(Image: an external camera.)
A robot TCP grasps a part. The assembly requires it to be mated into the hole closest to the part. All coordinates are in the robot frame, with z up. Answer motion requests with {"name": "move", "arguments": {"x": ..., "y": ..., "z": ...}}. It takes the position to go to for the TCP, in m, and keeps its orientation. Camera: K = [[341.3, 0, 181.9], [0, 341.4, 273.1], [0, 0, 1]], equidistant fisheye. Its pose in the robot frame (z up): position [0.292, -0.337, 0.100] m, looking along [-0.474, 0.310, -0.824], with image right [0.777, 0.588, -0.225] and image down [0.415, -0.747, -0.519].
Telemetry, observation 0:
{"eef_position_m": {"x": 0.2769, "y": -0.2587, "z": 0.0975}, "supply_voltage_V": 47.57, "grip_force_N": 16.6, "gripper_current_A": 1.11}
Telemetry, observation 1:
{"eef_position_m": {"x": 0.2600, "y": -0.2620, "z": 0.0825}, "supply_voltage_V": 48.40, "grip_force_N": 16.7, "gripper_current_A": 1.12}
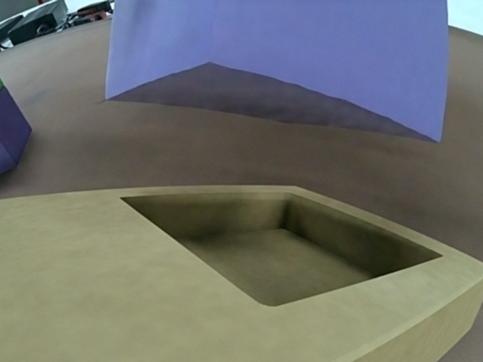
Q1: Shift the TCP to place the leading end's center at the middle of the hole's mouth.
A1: {"name": "move", "arguments": {"x": 0.2691, "y": -0.2719, "z": 0.0583}}
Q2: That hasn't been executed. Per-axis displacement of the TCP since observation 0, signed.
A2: {"x": -0.0169, "y": -0.0033, "z": -0.0150}
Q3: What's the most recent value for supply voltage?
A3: 48.40 V
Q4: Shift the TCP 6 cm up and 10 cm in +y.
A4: {"name": "move", "arguments": {"x": 0.2600, "y": -0.1620, "z": 0.1425}}
